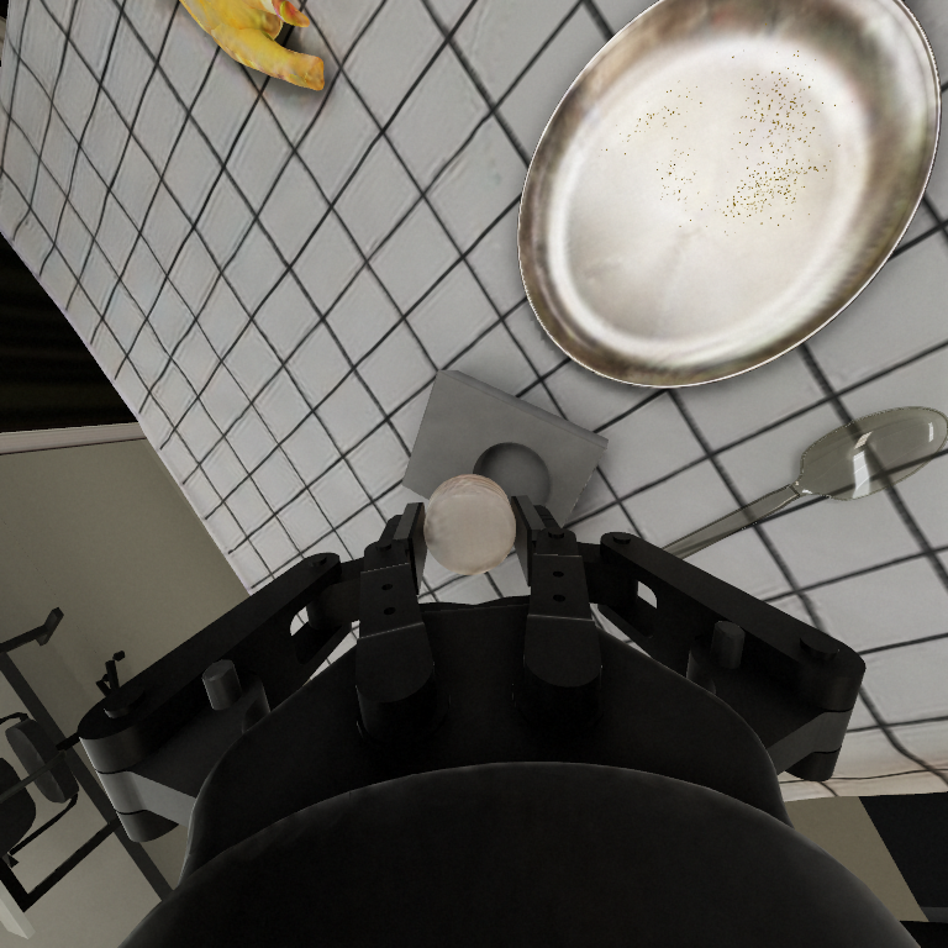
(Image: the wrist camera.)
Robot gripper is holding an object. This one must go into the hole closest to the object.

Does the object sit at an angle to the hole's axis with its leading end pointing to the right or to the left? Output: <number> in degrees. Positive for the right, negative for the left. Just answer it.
-24

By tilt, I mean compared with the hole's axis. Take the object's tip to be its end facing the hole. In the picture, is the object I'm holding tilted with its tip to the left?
Yes

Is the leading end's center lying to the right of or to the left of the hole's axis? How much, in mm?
Left, 10.0 mm

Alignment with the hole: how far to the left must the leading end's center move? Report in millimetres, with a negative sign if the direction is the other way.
-10.0

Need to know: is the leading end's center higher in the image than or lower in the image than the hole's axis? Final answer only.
Lower

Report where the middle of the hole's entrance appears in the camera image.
(510, 483)

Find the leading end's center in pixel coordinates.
(469, 515)

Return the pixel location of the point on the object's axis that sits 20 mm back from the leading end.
(470, 535)

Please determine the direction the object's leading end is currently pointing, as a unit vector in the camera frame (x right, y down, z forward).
[-0.04, -0.29, 0.96]

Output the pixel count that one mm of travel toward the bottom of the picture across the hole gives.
1.9

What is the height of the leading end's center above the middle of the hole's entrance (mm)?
31.0 mm

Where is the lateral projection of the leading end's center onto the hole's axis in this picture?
(490, 503)

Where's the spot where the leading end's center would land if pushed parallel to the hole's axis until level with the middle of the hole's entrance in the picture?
(491, 494)

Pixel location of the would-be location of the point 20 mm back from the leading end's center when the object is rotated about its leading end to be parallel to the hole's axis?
(449, 533)
